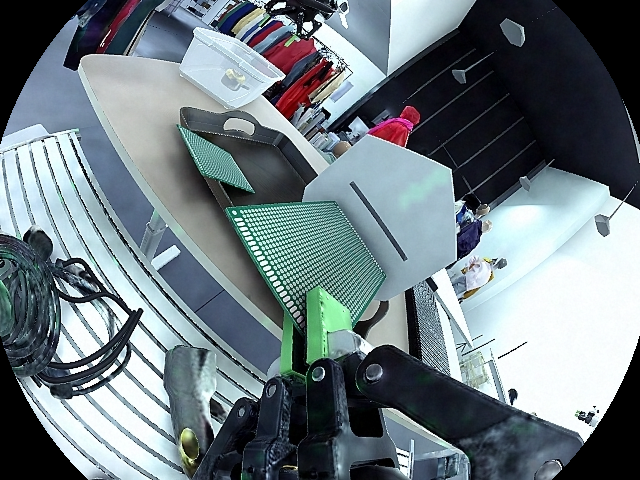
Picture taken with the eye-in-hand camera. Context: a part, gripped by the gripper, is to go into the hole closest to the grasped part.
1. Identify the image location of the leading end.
[360, 238]
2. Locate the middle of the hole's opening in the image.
[379, 221]
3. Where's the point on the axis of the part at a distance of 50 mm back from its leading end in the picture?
[338, 250]
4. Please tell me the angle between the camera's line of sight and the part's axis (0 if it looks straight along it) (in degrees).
20°
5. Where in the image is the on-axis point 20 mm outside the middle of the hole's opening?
[375, 224]
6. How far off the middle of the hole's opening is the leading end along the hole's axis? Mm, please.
Can't tell exactly when looking along the axis: probably 0 to 17 mm. A side view would help.
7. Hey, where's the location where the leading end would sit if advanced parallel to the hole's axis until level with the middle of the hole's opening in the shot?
[362, 236]
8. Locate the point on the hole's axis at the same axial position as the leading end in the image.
[378, 222]
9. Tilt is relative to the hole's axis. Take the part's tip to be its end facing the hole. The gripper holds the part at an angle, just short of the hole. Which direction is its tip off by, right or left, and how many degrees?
Right, 4 degrees
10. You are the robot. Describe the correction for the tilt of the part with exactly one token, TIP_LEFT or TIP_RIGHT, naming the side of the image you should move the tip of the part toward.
TIP_LEFT
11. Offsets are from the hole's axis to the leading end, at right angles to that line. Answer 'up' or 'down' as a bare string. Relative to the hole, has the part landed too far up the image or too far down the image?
down
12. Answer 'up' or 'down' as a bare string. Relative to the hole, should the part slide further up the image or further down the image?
up
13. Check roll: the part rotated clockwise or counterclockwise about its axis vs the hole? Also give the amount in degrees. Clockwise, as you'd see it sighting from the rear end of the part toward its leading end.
counterclockwise, 1°
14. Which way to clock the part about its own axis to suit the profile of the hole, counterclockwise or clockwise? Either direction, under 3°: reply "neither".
neither
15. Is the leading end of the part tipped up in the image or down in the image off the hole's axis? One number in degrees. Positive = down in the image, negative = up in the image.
+2
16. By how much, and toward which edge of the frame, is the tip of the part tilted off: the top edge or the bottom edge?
2° toward the bottom edge
